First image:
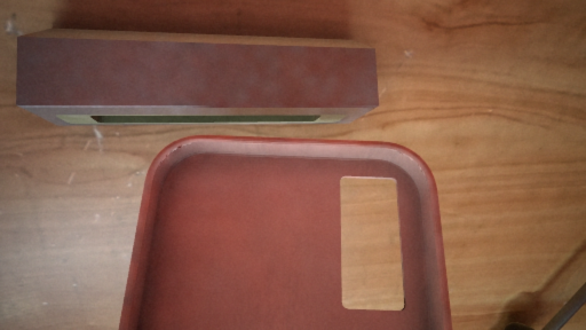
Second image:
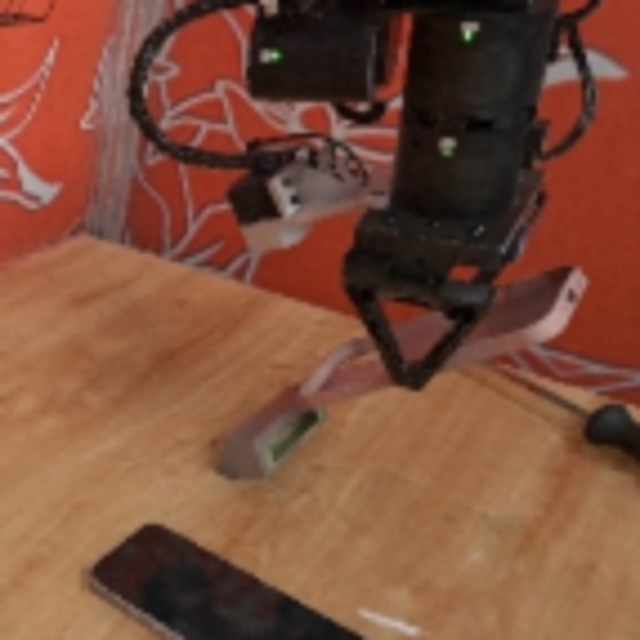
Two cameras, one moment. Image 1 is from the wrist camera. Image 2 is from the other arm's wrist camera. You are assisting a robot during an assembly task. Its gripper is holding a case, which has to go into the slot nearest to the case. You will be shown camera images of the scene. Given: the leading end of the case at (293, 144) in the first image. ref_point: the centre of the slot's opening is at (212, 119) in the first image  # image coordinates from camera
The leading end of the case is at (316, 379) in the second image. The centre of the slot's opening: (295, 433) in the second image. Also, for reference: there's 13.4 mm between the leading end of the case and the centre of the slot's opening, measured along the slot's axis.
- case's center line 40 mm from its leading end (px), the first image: (287, 296)
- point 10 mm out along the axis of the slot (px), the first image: (213, 148)
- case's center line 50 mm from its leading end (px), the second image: (387, 356)
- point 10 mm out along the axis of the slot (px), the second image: (311, 432)
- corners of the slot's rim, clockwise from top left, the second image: (269, 446), (314, 405), (319, 421), (274, 463)
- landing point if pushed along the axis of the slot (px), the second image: (295, 380)
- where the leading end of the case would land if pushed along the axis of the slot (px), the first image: (290, 96)
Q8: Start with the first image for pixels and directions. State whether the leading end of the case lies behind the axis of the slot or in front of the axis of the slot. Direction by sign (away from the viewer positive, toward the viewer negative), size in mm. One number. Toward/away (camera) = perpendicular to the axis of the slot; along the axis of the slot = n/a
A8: -27
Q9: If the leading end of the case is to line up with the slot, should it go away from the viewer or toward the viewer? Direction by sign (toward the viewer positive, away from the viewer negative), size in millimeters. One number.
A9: -27
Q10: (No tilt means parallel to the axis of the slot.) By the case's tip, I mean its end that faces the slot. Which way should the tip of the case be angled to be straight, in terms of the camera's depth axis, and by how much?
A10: Toward the camera, 16°
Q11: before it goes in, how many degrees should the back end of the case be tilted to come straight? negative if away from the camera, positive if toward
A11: -16°
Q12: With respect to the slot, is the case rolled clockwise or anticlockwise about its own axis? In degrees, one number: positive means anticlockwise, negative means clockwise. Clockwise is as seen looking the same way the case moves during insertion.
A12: +10
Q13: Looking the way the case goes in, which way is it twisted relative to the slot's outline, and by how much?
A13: Counterclockwise, 10°
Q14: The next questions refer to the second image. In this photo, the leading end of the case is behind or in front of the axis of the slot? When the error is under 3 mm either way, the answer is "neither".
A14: behind
